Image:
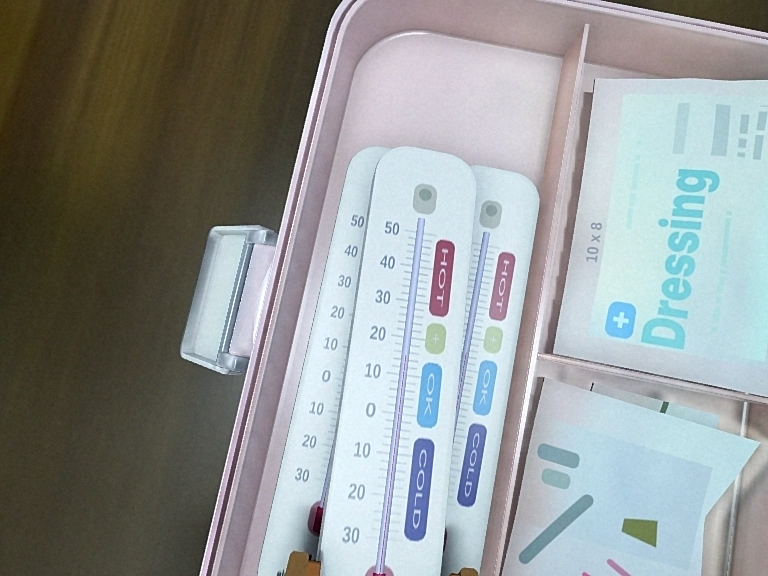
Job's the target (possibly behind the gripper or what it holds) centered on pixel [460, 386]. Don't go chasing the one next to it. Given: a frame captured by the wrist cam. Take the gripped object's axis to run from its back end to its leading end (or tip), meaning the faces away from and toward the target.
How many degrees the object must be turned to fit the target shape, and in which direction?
3° clockwise

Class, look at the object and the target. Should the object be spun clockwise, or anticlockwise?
clockwise

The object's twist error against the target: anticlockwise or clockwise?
The twist error is anticlockwise.

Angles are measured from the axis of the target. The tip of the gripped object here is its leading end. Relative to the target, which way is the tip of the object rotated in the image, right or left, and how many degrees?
Left, 7 degrees

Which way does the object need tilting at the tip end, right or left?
Right

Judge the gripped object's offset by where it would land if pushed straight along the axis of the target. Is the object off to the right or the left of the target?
It's off to the left.

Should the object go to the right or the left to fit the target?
It should go to the right.

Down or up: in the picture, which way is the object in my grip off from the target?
down

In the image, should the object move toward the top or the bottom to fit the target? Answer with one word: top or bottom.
top

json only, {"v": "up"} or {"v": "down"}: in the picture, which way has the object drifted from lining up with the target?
{"v": "down"}

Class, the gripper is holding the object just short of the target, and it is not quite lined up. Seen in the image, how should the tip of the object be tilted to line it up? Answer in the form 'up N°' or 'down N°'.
up 5°

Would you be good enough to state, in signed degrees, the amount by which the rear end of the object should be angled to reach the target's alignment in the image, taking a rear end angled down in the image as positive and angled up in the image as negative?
+5°

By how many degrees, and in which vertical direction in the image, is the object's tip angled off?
5° down
